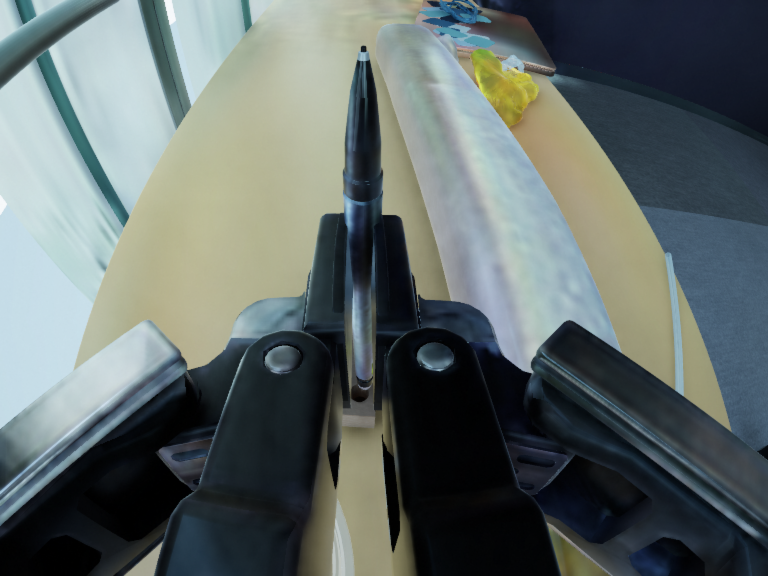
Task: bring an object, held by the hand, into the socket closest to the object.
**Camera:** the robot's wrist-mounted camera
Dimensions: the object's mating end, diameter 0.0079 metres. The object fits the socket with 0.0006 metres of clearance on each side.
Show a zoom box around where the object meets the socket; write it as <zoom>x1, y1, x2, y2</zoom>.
<zoom>310, 340, 410, 440</zoom>
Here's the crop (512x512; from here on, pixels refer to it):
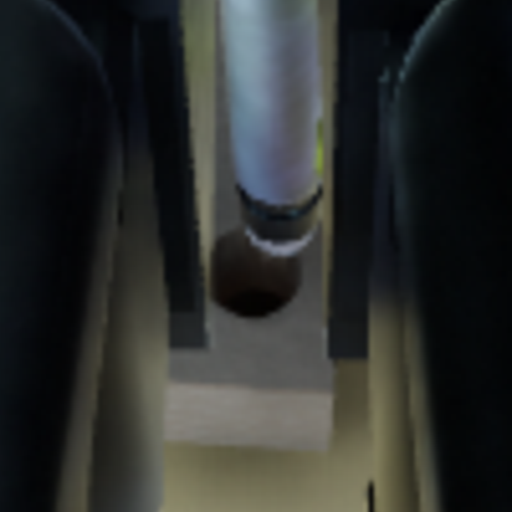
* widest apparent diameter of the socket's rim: 99 px
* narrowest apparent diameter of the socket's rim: 92 px
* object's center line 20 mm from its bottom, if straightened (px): (280, 144)
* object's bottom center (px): (281, 223)
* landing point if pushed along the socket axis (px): (281, 233)
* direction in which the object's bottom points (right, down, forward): [-0.04, 0.54, 0.84]
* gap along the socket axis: 3.0 mm
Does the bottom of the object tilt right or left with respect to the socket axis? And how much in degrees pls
0 degrees
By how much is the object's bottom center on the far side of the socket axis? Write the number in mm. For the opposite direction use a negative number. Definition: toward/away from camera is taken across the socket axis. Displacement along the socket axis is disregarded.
3.7
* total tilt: 1 degree
